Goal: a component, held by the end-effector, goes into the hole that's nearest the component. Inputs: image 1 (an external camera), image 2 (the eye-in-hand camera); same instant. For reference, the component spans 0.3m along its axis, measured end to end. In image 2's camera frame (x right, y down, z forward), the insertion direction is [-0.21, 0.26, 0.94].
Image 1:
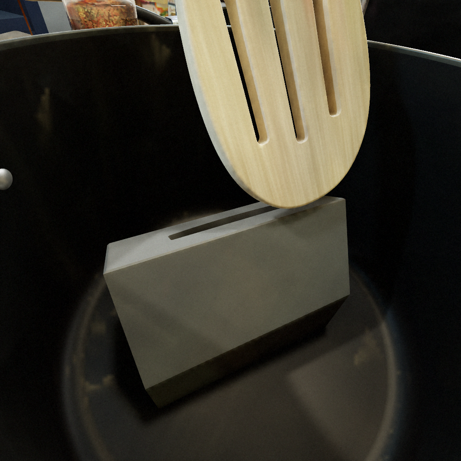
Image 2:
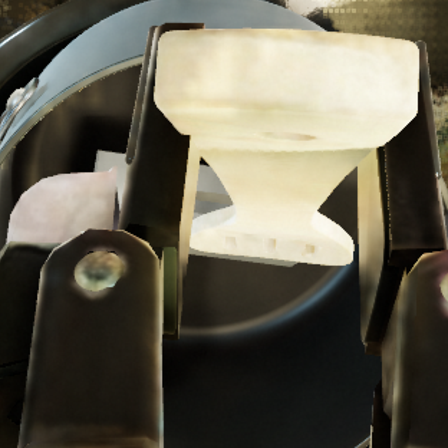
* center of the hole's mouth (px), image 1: [237, 217]
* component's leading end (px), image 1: [309, 200]
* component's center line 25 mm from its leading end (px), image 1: [296, 128]
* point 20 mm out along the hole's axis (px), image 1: [228, 165]
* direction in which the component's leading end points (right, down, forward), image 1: [0.28, 0.87, 0.40]
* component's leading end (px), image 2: [268, 251]
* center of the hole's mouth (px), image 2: [217, 204]
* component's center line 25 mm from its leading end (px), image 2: [268, 246]
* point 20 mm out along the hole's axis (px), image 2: [223, 195]
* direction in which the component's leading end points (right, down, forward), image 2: [-0.06, 0.21, 0.98]
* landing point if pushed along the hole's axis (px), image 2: [266, 252]
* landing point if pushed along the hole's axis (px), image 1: [310, 209]
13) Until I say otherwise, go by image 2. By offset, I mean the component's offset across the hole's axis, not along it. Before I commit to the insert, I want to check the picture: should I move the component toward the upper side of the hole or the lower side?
Move it toward the upper side in the picture.
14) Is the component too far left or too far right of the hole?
right
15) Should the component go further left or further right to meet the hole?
left
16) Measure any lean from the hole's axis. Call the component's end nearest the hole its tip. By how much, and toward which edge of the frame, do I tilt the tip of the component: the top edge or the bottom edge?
3° toward the bottom edge
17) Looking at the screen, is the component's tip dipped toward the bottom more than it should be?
No
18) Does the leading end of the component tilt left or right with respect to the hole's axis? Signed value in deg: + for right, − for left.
9
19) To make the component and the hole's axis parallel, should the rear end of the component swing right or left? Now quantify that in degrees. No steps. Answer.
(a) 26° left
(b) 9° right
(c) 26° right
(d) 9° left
b
